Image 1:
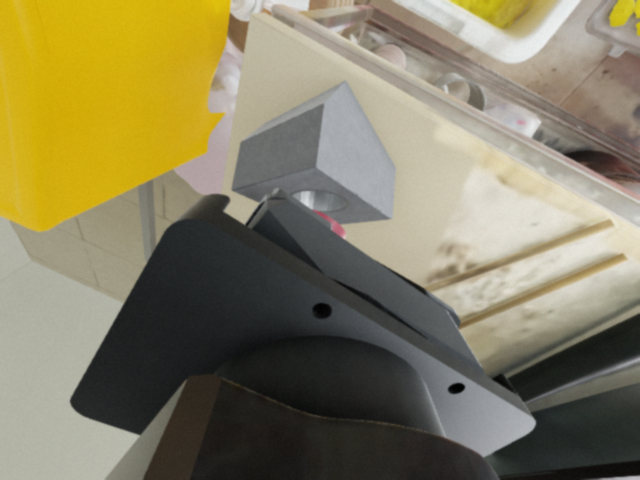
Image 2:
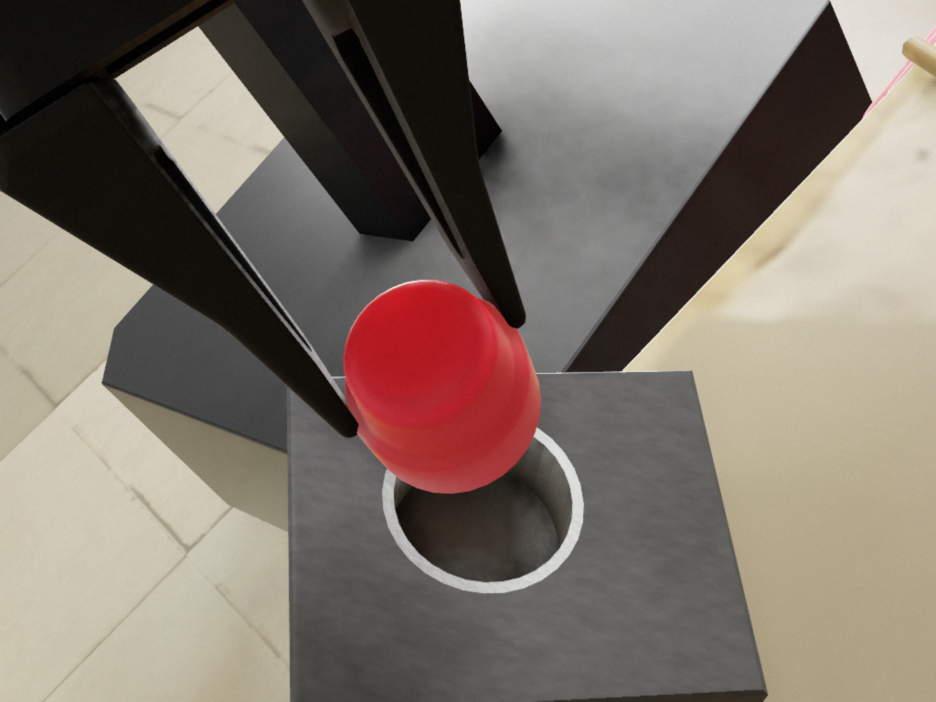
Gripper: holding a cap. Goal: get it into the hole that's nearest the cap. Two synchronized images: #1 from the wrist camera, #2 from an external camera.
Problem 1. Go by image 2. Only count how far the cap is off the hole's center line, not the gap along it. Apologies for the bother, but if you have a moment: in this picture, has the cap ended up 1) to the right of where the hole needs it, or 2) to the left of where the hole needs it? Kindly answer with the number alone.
2
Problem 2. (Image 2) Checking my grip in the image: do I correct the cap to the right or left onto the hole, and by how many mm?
Right, 9.0 mm
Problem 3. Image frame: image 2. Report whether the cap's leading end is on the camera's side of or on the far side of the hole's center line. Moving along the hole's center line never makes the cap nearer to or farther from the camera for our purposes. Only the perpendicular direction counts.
Far side
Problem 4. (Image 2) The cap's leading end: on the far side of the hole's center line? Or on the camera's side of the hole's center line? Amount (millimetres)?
Far side, 8.0 mm
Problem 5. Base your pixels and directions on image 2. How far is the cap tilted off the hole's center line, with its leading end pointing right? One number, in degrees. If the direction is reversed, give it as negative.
13.0
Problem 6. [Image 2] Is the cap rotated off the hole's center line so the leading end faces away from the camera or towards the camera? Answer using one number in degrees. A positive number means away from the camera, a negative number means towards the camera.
17.3
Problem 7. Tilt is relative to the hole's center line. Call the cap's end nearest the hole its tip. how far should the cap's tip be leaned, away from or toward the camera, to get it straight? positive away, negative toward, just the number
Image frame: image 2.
-17.3°
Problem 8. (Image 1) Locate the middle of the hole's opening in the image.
(318, 202)
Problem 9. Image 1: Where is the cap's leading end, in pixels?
(320, 223)
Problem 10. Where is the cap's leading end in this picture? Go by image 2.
(452, 405)
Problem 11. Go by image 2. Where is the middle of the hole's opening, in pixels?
(483, 497)
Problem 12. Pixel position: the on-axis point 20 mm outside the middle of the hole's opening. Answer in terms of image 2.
(495, 442)
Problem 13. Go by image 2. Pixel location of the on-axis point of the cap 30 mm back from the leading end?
(418, 347)
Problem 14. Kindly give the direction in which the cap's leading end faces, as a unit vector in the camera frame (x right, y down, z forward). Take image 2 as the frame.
[0.18, 0.36, 0.92]
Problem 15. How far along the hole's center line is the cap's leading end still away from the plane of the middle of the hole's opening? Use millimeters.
17.6 mm
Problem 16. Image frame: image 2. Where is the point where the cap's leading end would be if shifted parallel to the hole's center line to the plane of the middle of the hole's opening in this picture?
(444, 454)
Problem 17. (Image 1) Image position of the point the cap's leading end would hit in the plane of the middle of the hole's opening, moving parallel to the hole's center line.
(323, 195)
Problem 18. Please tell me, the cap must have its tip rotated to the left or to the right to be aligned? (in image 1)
To the left.
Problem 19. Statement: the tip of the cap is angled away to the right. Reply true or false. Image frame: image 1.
true
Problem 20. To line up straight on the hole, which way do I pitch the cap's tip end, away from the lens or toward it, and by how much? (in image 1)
Toward the lens, 4.0°
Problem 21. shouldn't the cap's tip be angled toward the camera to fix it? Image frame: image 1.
yes
